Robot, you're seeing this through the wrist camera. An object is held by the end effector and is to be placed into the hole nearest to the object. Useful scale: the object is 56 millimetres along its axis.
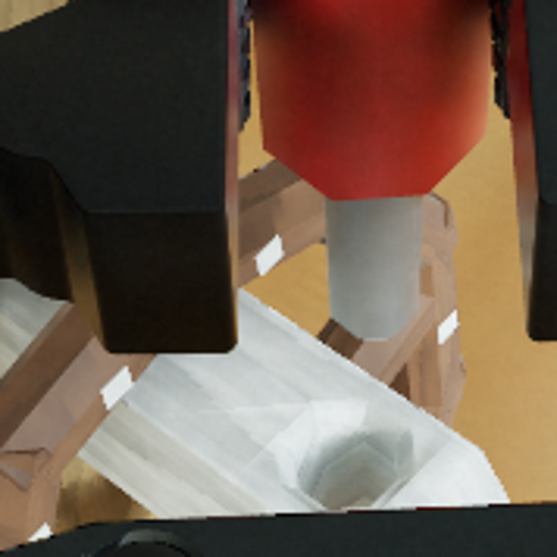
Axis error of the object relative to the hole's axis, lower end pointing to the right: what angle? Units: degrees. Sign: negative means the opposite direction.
-1
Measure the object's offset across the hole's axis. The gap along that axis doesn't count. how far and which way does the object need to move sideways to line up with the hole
2 mm left
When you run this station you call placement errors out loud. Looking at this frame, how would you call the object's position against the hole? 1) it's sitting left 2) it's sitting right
2
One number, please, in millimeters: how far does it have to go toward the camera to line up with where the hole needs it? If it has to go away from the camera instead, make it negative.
+5 mm
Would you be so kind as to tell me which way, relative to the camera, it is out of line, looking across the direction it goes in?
Away from the camera
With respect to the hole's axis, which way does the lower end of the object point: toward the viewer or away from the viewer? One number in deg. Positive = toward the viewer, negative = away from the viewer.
-11
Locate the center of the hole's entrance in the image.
(345, 455)
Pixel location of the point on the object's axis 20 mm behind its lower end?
(372, 171)
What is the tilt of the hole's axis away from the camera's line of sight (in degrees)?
36
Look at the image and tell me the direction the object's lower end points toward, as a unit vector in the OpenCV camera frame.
[-0.01, 0.61, 0.79]
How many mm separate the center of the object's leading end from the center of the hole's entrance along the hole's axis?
8 mm
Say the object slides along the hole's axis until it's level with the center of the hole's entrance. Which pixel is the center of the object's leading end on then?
(376, 396)
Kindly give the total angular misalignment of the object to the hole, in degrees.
11
